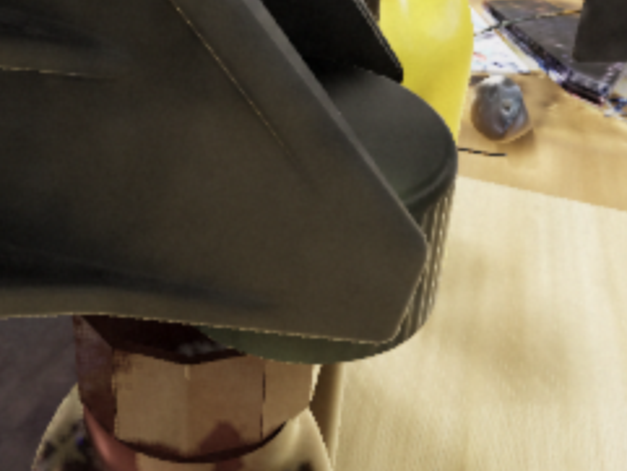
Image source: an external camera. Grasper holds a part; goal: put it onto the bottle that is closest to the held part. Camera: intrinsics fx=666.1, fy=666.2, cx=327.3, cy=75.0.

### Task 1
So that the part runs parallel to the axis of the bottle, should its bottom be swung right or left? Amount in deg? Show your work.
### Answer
Bottom at [302, 249]
10 mm back along its center line: [307, 185]
If it were straight, that would be at [308, 184]
The difference has a component of 1.4 px left
At about 7.95 px/mm, that's 1.4 / 7.95 = 0.2 mm
Its rear end leans asin(0.2 / 10) = 1° that way, so its bottom points right
Answer: left, 1 degree
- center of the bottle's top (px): [205, 262]
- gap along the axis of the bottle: 3.2 mm
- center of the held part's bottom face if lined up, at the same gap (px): [206, 242]
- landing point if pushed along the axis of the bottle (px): [301, 269]
